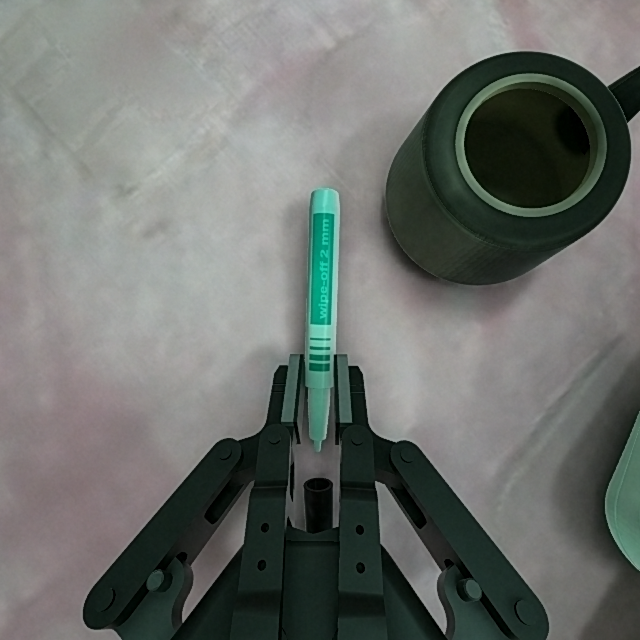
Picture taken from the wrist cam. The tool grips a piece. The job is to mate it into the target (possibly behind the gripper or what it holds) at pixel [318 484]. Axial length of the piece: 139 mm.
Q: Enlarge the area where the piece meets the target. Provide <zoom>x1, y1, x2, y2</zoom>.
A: <zoom>240, 380, 380, 520</zoom>
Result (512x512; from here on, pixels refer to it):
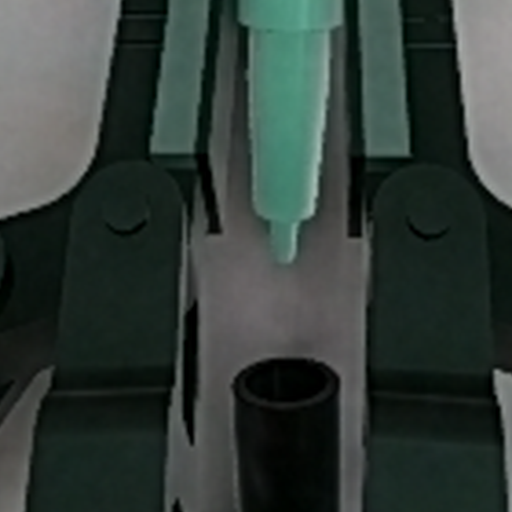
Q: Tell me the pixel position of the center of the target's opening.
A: (286,381)
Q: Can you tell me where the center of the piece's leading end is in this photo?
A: (283,261)
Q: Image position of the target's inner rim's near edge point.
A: (286,402)
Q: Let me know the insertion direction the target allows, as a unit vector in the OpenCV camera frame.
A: [0.02, 1.00, -0.05]
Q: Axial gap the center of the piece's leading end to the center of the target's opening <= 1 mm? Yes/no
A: no
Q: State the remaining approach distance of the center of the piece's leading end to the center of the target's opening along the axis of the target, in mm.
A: 16.7 mm
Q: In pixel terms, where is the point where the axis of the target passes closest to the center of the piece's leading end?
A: (283,265)
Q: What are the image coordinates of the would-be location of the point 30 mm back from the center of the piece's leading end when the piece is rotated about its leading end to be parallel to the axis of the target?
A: (278,58)
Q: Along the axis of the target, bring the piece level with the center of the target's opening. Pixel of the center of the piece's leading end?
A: (285,376)
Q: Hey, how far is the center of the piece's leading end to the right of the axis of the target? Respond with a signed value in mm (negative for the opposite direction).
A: -0.1
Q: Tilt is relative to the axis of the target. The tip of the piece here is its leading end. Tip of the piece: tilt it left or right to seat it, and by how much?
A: Right by 2.9°
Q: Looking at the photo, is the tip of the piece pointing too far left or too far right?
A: It's pointing too far left.
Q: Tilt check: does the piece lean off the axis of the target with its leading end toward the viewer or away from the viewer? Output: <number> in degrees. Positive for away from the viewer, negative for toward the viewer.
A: 5.9
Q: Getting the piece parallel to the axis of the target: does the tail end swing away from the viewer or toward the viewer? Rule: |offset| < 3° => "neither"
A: away
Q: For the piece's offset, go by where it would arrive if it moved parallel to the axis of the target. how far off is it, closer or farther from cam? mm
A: farther, 1.7 mm
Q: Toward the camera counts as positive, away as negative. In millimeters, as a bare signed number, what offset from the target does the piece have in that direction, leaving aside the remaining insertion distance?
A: -1.7
